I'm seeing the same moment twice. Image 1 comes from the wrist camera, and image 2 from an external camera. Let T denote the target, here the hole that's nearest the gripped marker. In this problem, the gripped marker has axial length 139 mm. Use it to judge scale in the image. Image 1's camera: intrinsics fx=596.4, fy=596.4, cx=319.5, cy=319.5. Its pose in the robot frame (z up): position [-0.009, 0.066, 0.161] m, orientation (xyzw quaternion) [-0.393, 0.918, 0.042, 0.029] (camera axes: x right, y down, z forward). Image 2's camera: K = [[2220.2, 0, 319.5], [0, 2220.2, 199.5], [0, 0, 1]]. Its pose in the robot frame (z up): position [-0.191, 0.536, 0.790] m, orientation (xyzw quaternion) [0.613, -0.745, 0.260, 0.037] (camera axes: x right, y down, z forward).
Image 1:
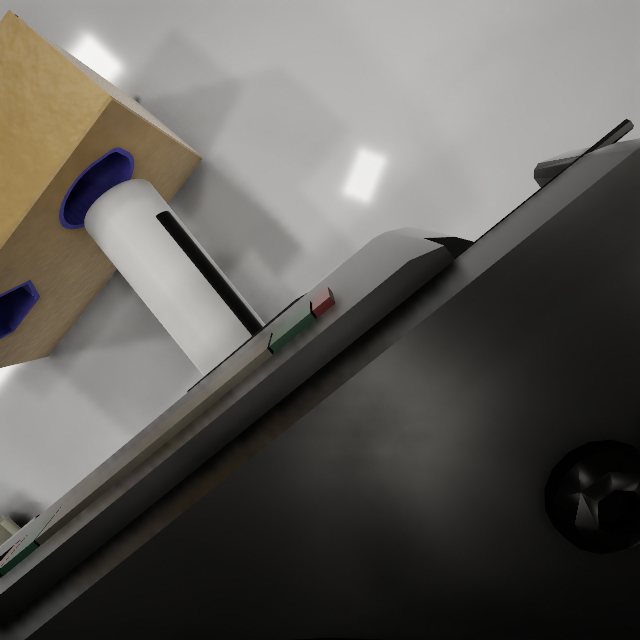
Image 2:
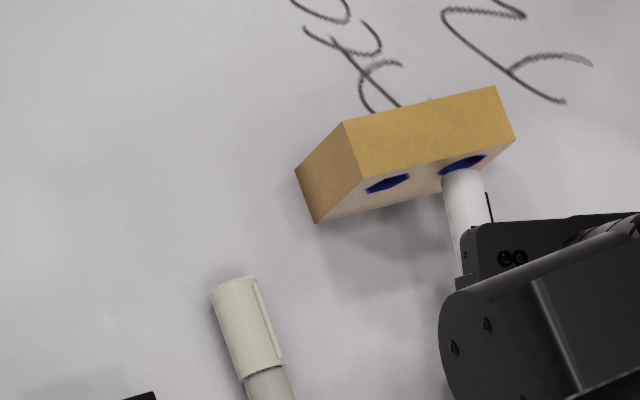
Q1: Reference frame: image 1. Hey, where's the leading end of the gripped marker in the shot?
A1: x=114, y=201
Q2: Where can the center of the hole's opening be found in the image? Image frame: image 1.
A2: x=99, y=189
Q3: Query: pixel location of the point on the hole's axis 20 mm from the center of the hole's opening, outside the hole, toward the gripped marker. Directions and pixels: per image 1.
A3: x=170, y=250
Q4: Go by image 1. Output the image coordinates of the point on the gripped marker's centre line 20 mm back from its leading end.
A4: x=172, y=273
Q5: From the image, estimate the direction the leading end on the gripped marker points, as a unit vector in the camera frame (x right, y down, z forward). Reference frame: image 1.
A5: [-0.63, -0.77, 0.03]
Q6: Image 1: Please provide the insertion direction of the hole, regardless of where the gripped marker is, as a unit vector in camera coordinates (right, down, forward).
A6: [-0.76, -0.65, 0.03]
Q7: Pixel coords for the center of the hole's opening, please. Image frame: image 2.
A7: x=462, y=164
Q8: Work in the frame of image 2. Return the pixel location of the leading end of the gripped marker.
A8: x=460, y=174
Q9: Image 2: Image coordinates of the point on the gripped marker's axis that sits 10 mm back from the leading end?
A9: x=465, y=197
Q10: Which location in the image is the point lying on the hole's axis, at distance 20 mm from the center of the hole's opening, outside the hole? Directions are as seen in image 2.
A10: x=479, y=209
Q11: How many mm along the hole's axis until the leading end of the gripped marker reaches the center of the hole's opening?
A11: 3 mm
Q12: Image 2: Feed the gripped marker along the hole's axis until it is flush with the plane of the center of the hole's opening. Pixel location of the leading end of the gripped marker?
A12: x=457, y=168
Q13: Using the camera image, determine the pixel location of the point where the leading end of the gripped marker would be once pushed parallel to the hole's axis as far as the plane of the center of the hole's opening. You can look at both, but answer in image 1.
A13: x=105, y=193
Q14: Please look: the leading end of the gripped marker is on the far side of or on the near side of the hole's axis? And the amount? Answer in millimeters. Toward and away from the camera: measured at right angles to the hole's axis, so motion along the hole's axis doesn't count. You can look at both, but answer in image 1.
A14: 4 mm to the far side
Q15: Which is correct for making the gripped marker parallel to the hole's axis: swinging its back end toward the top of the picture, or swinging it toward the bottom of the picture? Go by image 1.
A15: up
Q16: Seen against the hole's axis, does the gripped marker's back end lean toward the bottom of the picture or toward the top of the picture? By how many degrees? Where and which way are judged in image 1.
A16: 10.4° down
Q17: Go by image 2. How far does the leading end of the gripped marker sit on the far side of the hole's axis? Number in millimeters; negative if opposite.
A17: 3
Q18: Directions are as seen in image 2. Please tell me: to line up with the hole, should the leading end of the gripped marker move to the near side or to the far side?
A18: near side
